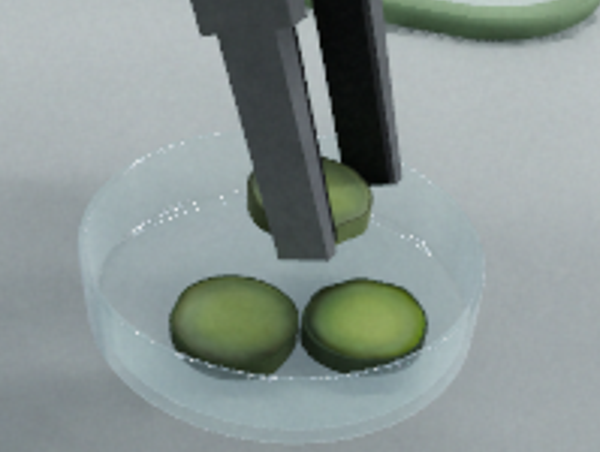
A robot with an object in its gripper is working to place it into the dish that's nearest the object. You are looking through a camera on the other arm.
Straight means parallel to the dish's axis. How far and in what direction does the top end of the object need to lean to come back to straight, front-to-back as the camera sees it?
3° toward the camera
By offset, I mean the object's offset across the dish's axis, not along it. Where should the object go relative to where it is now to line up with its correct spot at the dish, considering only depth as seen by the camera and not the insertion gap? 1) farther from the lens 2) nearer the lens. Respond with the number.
2
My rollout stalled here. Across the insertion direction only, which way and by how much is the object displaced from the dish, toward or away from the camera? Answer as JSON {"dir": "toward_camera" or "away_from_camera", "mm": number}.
{"dir": "away_from_camera", "mm": 10.2}
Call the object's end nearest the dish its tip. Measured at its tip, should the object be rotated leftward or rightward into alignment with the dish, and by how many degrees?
Rightward, 3°
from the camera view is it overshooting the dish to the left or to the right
to the right
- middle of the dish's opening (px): (285, 241)
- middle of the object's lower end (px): (311, 209)
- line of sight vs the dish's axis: 56 degrees
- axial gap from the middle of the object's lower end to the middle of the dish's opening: 2.3 mm
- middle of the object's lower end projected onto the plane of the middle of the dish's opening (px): (310, 218)
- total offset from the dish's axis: 11.8 mm
